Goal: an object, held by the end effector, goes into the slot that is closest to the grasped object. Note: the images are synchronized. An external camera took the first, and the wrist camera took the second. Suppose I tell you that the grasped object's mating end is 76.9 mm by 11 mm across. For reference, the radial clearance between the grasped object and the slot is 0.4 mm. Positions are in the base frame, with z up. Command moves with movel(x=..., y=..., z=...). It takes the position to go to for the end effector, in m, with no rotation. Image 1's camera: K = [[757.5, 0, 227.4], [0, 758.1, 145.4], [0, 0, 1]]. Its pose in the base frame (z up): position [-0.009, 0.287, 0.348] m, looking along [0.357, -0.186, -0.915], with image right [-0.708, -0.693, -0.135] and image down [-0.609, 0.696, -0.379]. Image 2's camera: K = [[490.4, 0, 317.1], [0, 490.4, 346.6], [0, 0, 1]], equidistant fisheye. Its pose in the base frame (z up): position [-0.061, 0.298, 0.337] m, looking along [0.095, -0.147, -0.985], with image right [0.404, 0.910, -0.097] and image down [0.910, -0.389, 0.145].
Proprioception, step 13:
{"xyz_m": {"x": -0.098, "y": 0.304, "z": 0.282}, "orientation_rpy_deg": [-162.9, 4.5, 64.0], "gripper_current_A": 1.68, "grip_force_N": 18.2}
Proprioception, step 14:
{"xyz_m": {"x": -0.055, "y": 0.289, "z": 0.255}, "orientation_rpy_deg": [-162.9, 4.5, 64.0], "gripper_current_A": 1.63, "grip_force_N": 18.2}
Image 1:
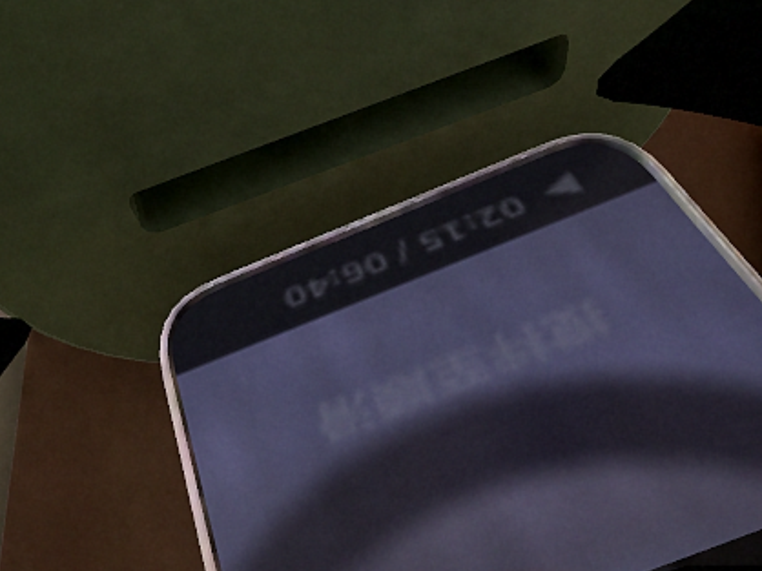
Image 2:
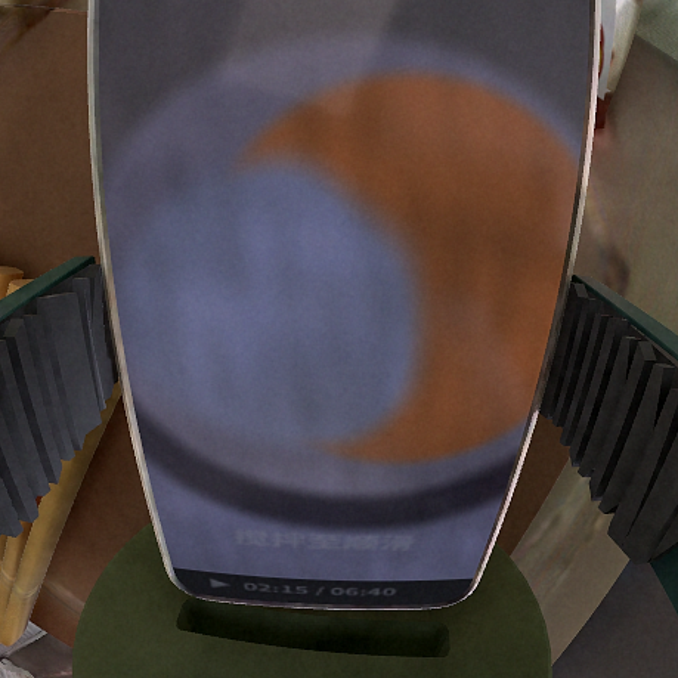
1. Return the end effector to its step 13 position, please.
movel(x=-0.098, y=0.304, z=0.282)
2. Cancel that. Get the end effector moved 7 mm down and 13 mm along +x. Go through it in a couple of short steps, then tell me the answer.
Now at {"x": -0.055, "y": 0.289, "z": 0.255}
Move by {"x": 0.013, "y": 0.000, "z": -0.007}
x: -0.055 + 0.013 = -0.042
y: 0.289 + 0.000 = 0.289
z: 0.255 - 0.007 = 0.248
Final answer: movel(x=-0.042, y=0.289, z=0.248)
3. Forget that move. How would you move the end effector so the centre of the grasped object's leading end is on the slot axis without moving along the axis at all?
movel(x=-0.055, y=0.287, z=0.257)
